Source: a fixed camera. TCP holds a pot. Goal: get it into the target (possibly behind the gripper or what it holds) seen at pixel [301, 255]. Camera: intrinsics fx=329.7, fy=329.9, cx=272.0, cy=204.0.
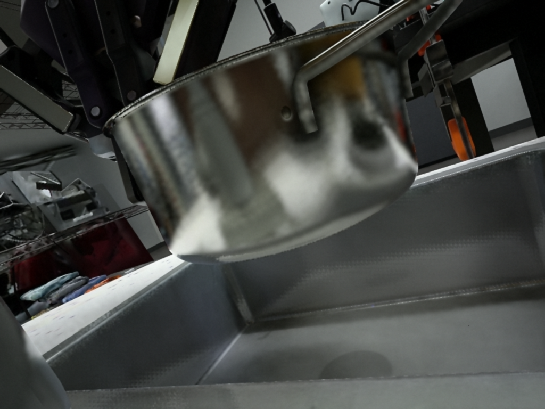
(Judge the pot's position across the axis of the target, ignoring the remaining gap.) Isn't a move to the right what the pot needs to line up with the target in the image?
No
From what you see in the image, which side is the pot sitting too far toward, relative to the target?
The right
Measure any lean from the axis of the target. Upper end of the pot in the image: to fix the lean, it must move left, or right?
left
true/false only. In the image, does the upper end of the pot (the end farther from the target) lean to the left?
false
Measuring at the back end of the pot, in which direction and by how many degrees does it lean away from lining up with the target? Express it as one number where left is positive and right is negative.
-3°
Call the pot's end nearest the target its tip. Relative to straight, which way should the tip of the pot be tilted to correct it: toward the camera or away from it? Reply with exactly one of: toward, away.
toward
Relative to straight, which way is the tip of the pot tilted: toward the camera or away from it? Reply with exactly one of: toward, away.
away
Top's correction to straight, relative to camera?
4° away from the camera.
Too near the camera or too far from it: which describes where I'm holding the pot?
Too far from it.
